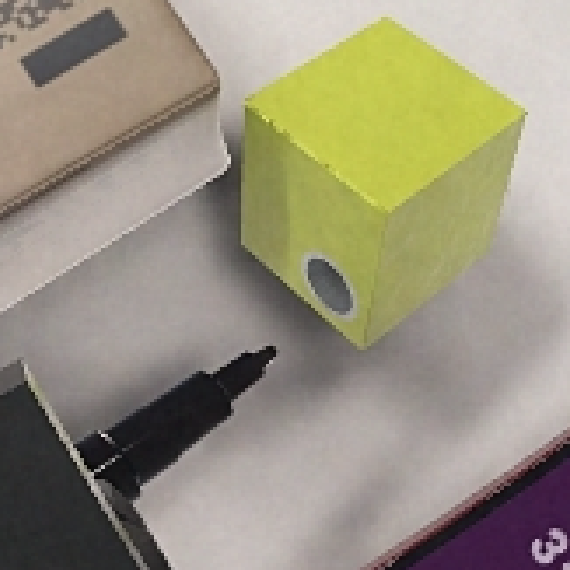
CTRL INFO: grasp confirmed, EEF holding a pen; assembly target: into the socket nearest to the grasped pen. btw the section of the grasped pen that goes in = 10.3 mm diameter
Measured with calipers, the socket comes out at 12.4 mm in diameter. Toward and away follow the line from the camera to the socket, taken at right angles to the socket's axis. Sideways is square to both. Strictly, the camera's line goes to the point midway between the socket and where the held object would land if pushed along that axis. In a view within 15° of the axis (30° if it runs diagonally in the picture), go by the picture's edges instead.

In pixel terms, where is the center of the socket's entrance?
(328, 286)
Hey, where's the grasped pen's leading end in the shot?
(277, 347)
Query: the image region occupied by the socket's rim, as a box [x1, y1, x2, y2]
[306, 258, 352, 313]
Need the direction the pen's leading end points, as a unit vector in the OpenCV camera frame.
[0.78, -0.50, 0.38]
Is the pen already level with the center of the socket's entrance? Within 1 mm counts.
no
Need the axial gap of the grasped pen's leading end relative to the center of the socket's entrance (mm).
17.0 mm
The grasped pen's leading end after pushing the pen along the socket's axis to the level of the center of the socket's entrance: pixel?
(344, 297)
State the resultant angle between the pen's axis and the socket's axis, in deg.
1°
